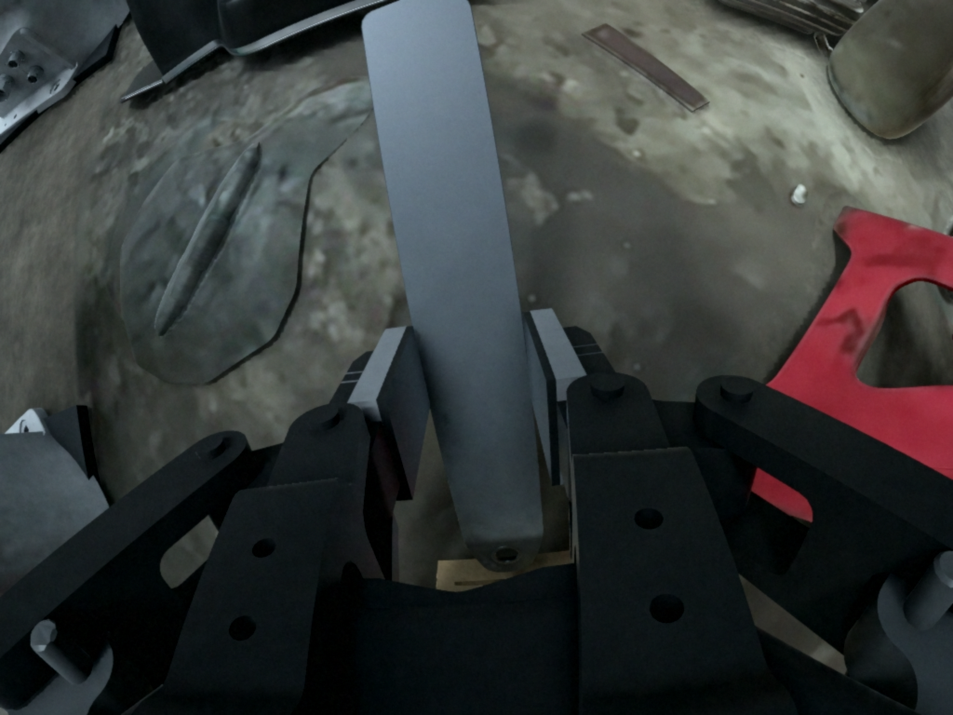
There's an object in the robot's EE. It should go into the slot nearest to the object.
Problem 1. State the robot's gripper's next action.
Swing the object's back end 3° to the right, pivoting on its leading end. Move the object 8.7 mm to the left and 3.4 mm nearer to the camera. Then slide it straight in.
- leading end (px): (509, 571)
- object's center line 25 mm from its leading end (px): (502, 529)
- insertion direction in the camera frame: [0.09, 0.88, 0.48]
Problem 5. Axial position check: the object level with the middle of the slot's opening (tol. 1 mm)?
yes
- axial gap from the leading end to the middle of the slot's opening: 0.8 mm
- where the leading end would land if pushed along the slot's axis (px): (509, 572)
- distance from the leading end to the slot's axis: 9.4 mm
